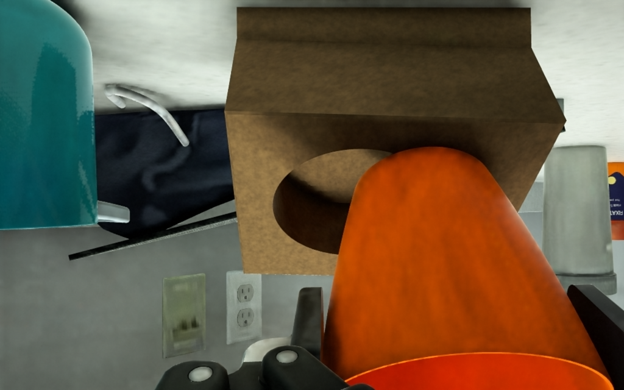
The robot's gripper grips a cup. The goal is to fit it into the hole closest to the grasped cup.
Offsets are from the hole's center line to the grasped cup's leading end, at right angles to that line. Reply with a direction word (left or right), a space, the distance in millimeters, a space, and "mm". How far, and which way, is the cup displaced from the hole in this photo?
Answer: right 25.5 mm
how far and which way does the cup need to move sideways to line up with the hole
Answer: 25.5 mm left
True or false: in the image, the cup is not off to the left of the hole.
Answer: True
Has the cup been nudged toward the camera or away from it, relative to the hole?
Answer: Toward it
